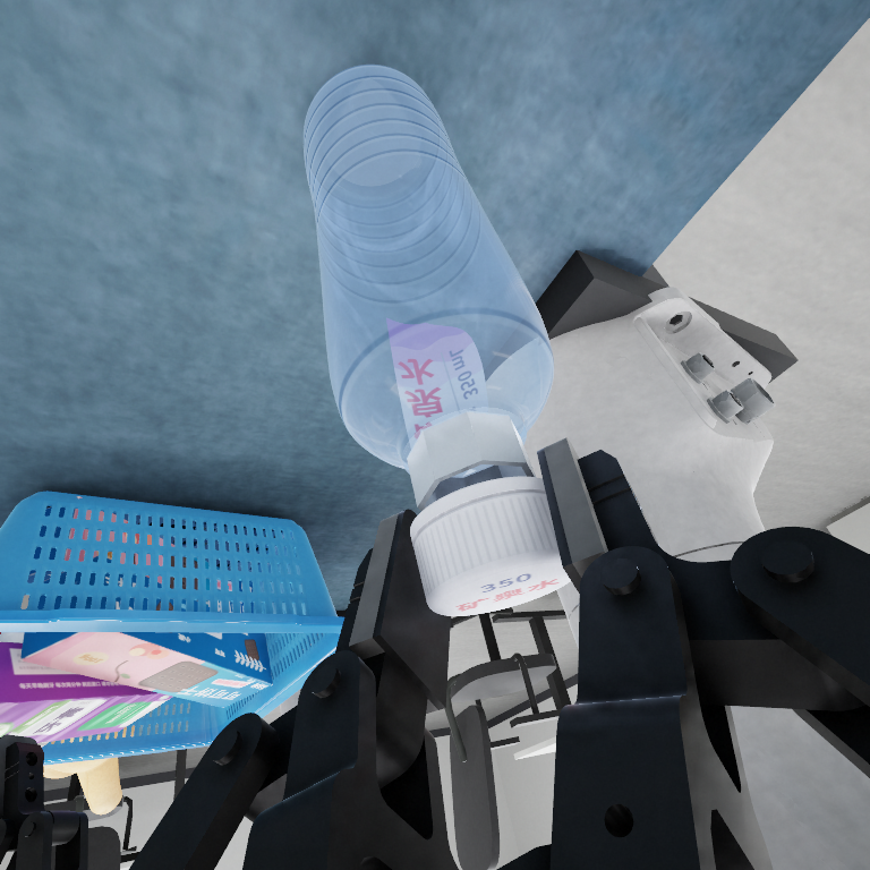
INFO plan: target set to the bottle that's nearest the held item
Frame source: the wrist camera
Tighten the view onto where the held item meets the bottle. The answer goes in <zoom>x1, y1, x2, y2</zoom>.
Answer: <zoom>370, 410, 590, 630</zoom>
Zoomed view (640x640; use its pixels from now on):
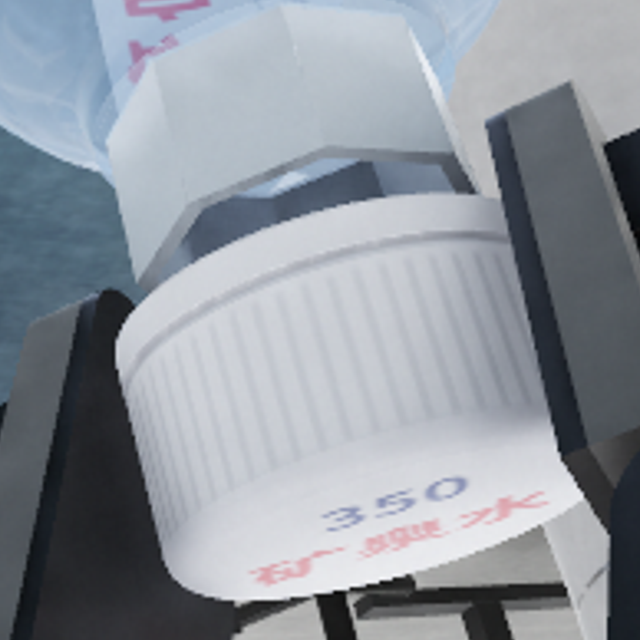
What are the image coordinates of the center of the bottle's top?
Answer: [315, 248]
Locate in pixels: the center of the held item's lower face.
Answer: [332, 303]
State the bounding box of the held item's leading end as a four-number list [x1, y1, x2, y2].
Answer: [114, 190, 547, 396]
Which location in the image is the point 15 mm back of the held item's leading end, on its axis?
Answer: [391, 499]
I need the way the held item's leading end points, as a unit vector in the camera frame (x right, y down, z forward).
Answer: [-0.23, -0.82, 0.52]
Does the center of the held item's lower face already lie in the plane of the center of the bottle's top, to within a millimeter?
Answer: no
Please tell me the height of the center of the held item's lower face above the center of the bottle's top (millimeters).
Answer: 4.9 mm
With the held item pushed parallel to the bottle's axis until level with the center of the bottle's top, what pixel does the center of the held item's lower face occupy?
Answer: [315, 247]
